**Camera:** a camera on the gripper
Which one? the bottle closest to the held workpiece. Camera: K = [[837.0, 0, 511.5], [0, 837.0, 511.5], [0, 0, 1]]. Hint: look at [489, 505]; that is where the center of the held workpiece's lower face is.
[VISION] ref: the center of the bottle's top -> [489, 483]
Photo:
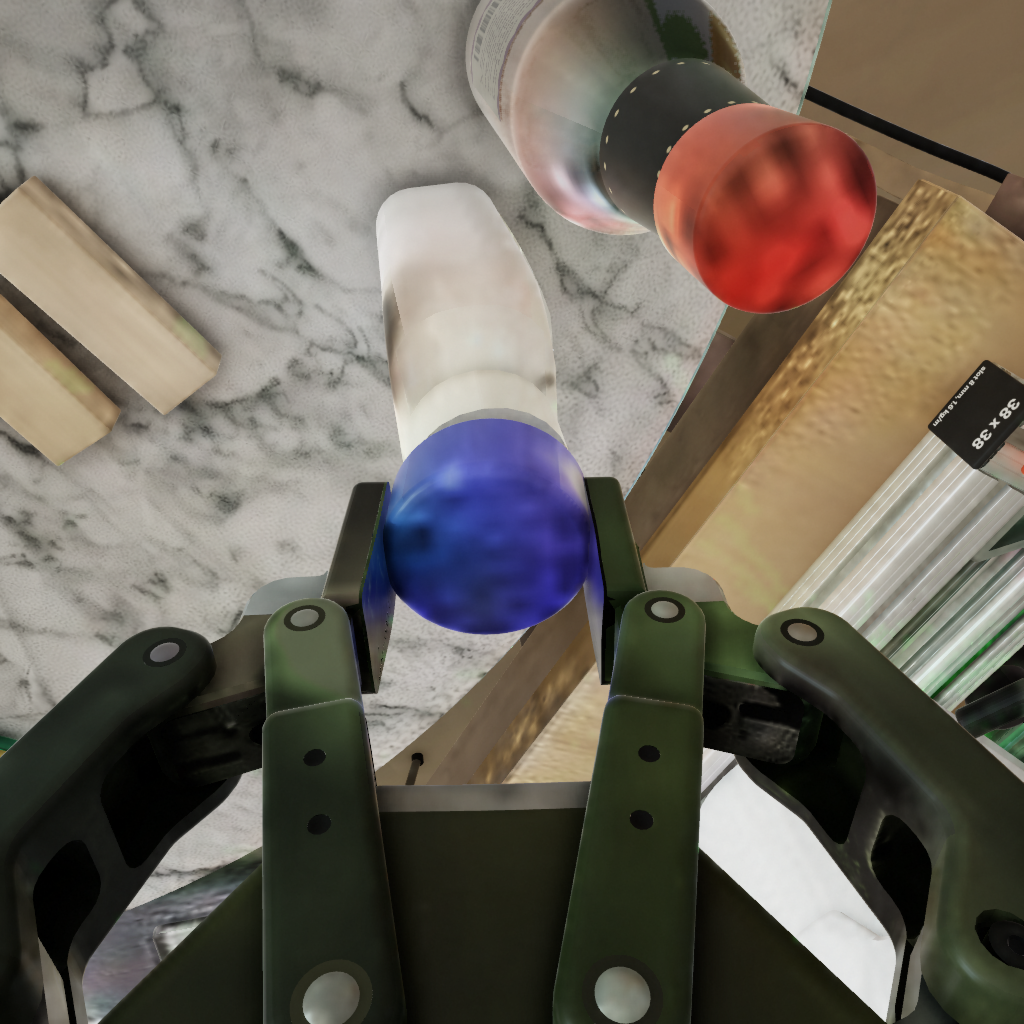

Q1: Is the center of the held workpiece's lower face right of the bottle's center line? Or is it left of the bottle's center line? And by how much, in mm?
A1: 1.0 mm left
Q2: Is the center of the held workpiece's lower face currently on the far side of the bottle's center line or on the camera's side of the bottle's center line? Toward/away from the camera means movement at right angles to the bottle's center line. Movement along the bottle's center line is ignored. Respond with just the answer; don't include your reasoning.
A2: camera's side
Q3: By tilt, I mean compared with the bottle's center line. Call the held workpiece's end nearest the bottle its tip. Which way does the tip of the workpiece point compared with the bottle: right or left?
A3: Right
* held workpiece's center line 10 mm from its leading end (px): [489, 536]
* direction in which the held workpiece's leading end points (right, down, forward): [-0.02, -0.59, 0.81]
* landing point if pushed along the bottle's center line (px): [481, 472]
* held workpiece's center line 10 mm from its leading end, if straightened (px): [496, 535]
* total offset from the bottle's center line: 3.5 mm
